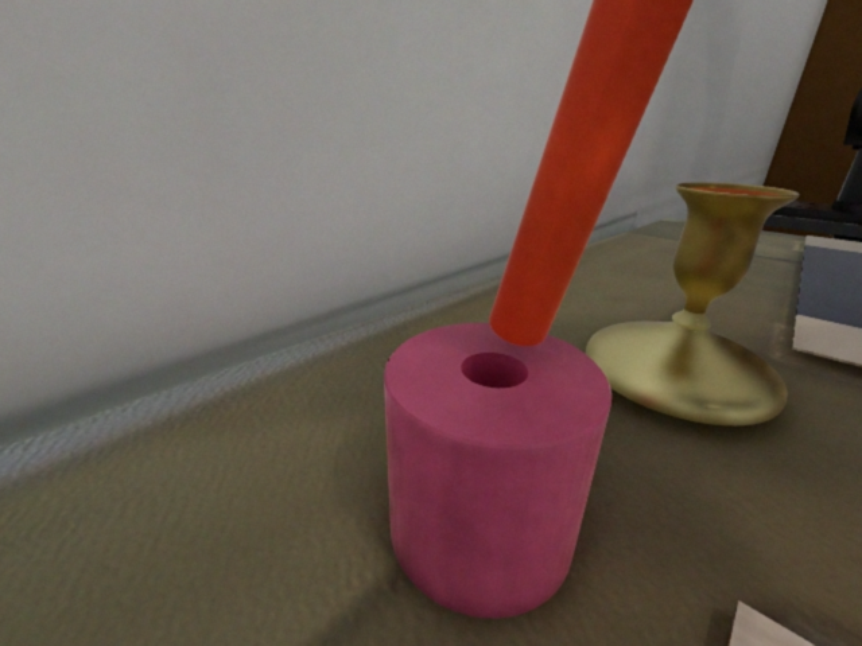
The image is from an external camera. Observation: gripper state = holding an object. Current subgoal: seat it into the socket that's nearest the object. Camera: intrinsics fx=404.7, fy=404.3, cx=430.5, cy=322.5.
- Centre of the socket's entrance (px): (494, 369)
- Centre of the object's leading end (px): (516, 329)
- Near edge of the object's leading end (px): (514, 346)
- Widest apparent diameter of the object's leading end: 59 px
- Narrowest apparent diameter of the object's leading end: 32 px
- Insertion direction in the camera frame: [-0.01, 0.90, 0.43]
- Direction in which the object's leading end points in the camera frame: [-0.17, 0.79, 0.59]
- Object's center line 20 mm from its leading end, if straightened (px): (527, 237)
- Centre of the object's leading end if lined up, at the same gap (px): (497, 340)
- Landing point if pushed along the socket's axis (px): (513, 357)

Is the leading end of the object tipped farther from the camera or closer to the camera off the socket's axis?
Farther

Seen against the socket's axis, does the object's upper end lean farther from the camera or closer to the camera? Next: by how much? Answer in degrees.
9° closer

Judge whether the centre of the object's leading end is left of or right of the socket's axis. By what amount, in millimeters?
3.7 mm right

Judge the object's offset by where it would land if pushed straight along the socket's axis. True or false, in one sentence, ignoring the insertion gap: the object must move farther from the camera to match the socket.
False, it must not move farther from the camera.

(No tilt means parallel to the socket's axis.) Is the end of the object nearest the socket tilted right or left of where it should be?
left

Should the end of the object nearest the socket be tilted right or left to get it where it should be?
right
